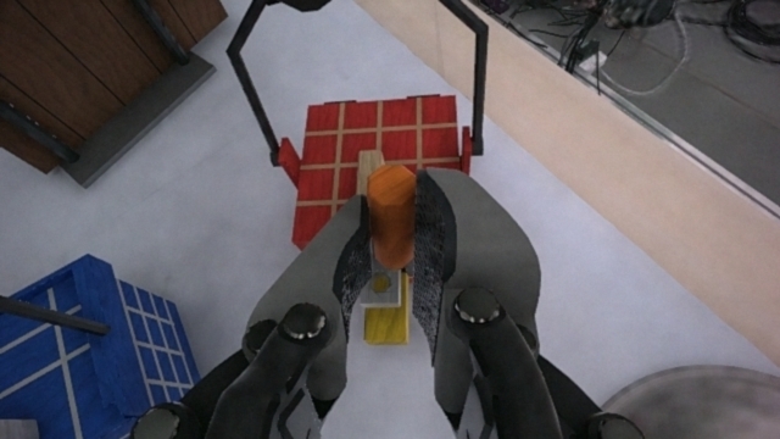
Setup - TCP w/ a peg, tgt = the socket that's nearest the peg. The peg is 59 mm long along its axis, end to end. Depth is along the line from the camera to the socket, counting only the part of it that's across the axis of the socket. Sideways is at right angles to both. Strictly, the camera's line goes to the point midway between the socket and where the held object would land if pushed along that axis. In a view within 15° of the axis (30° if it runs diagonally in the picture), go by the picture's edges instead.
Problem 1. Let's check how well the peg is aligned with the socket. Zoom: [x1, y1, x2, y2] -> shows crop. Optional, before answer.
[340, 220, 470, 350]
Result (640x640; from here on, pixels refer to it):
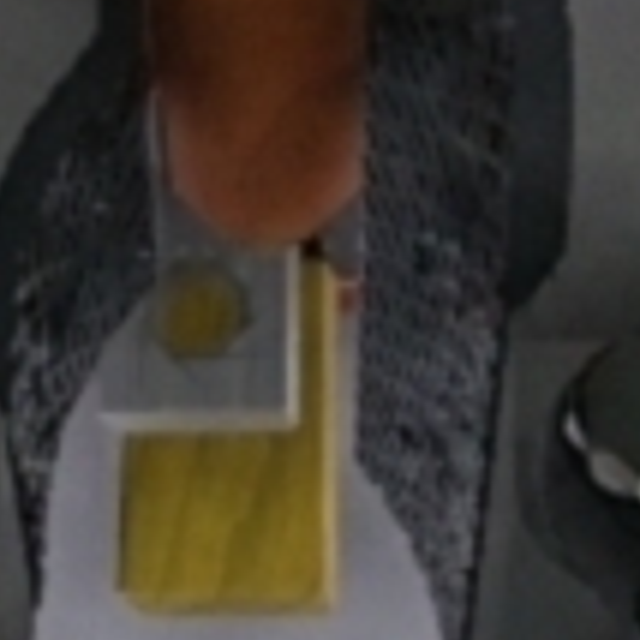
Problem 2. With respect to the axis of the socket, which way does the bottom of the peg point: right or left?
Left
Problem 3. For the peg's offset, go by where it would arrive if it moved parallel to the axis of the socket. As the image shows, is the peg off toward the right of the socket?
Yes
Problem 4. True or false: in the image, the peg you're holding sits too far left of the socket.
False
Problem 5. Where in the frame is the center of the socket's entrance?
(194, 307)
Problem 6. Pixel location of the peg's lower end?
(269, 237)
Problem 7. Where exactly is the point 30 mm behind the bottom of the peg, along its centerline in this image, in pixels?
(263, 65)
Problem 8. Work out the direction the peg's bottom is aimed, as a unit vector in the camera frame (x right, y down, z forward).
[0.02, 0.47, 0.88]
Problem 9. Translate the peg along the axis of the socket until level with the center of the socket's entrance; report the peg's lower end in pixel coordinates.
(292, 299)
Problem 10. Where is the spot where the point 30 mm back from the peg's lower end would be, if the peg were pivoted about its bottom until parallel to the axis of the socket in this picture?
(214, 88)
